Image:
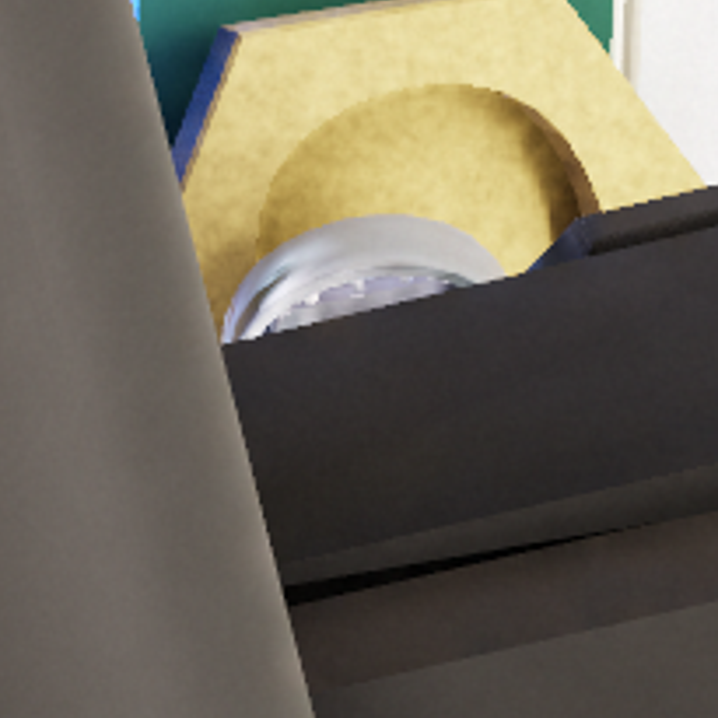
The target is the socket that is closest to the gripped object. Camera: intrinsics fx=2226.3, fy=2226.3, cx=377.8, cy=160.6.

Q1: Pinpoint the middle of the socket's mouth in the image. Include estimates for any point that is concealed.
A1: x=438, y=282

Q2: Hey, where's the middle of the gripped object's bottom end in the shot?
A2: x=381, y=382

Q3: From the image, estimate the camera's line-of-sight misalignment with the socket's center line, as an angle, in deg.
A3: 15

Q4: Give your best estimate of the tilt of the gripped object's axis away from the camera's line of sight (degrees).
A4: 21

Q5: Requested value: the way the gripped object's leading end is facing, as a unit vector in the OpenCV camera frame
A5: [-0.06, -0.26, 0.96]

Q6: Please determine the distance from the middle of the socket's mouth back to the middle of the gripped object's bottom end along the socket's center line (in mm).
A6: 8

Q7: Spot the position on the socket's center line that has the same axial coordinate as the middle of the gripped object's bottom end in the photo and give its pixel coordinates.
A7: x=460, y=297

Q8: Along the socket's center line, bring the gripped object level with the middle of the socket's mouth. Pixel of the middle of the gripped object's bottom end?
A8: x=363, y=363

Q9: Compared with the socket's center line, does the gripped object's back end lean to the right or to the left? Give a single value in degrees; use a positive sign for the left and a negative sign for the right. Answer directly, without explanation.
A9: 7

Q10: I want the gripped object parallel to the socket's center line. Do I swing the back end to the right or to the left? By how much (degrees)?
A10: 7 degrees right

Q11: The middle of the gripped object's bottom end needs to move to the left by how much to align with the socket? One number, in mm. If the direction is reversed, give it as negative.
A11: -6

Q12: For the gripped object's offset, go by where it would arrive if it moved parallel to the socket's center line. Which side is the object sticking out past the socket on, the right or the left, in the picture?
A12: left

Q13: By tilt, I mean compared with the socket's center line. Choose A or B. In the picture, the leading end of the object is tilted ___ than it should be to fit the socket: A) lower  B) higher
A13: B

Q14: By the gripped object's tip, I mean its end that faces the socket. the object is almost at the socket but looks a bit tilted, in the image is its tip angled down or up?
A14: its tip is angled up.

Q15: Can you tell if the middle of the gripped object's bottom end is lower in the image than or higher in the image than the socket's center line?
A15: Lower

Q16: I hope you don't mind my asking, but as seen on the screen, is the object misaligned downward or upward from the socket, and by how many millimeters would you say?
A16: Downward, 7 mm

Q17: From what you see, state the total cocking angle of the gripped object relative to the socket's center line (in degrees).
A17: 12
